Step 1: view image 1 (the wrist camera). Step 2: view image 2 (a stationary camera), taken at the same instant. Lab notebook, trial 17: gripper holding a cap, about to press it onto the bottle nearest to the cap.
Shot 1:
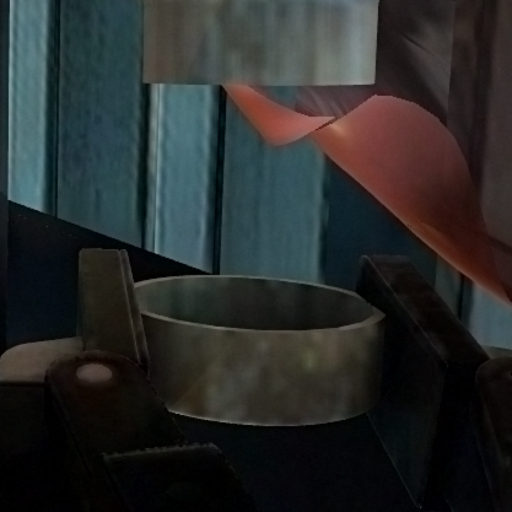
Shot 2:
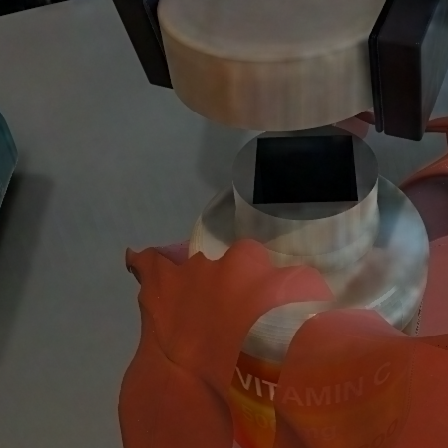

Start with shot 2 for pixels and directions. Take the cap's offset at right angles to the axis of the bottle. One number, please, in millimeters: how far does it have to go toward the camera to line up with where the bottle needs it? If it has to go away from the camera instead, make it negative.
-9.3 mm

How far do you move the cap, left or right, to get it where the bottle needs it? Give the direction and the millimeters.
2.5 mm right

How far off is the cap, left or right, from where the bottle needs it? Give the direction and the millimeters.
2.5 mm left

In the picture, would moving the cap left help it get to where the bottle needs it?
No
